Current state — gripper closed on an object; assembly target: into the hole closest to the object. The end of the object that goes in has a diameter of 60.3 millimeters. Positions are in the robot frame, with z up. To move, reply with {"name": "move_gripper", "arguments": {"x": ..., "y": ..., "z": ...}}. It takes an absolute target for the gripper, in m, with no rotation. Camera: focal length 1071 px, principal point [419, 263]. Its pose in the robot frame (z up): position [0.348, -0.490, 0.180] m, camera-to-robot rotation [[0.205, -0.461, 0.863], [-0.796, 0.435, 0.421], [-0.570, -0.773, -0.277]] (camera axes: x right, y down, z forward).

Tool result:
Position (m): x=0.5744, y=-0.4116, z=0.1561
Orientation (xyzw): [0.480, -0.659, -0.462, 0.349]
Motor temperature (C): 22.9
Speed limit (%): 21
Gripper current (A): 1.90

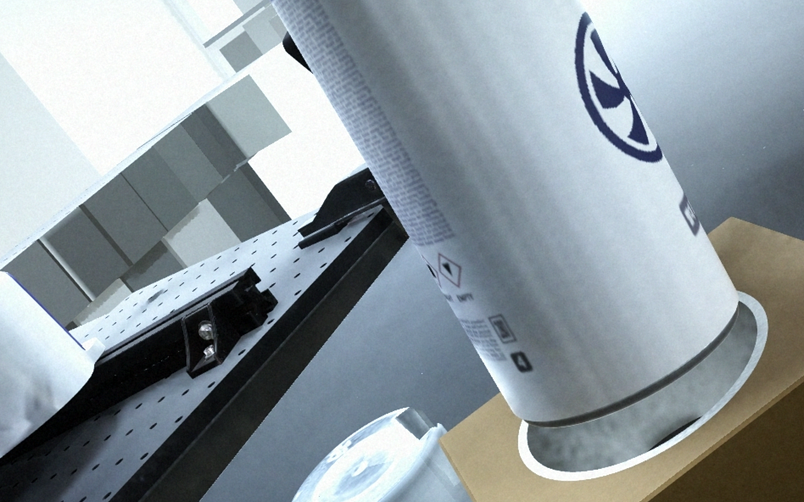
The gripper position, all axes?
x=0.5744, y=-0.4116, z=0.1561
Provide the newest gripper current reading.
1.90 A
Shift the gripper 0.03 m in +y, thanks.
{"name": "move_gripper", "arguments": {"x": 0.5744, "y": -0.3816, "z": 0.1561}}
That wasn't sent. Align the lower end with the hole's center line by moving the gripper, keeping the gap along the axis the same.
{"name": "move_gripper", "arguments": {"x": 0.5734, "y": -0.4111, "z": 0.1561}}
